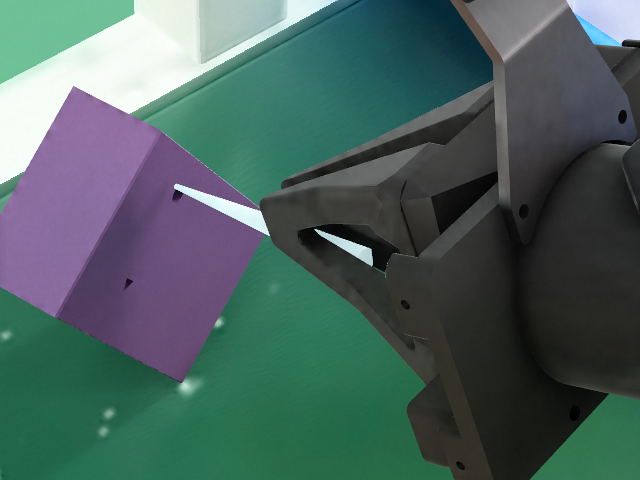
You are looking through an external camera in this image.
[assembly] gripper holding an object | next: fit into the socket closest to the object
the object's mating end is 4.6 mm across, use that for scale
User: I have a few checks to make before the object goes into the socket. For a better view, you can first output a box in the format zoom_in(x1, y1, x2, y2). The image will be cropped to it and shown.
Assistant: zoom_in(140, 120, 290, 270)
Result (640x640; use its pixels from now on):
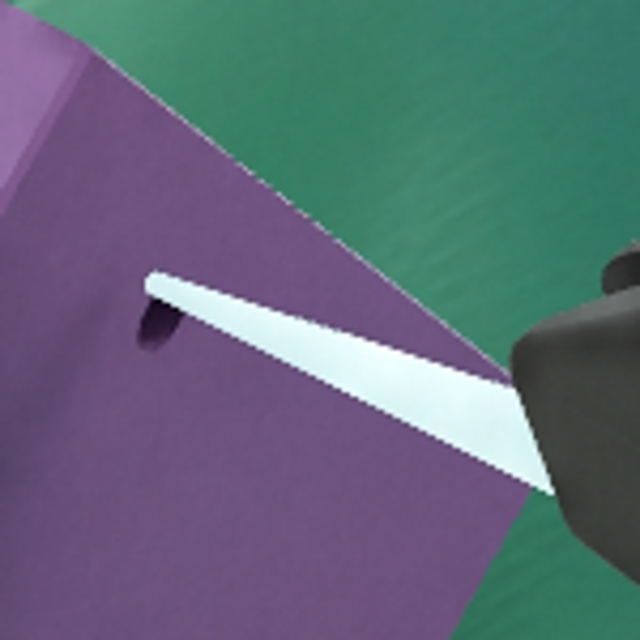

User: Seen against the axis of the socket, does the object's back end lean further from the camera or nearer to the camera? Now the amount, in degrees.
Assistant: Nearer, 9°

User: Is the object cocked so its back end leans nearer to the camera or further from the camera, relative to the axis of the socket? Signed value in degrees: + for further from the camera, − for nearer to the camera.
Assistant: -9

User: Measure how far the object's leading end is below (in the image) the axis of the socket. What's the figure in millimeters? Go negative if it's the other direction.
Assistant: -1.7

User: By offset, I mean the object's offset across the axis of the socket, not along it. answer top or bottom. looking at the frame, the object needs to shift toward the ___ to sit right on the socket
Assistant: bottom

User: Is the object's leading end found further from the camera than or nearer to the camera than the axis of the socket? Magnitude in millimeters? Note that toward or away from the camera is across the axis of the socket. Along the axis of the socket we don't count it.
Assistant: Nearer, 9.3 mm

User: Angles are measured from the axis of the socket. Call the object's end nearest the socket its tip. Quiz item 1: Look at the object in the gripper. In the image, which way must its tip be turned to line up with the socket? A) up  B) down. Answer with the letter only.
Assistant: A

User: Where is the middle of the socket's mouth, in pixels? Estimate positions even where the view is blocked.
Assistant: (162,316)

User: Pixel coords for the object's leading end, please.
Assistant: (152,282)

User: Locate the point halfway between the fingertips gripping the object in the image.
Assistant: (596,388)

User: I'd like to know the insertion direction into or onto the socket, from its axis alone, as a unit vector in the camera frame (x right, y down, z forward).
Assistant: [-0.82, -0.42, 0.40]

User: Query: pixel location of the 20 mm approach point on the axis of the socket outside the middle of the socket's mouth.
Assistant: (408,445)

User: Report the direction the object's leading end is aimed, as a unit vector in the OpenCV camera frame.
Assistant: [-0.78, -0.32, 0.54]

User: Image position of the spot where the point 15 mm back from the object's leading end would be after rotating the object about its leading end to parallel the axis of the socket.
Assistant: (339,379)

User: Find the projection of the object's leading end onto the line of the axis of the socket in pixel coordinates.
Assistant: (198,335)

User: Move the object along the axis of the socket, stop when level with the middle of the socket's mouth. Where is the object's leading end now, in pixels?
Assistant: (115,263)
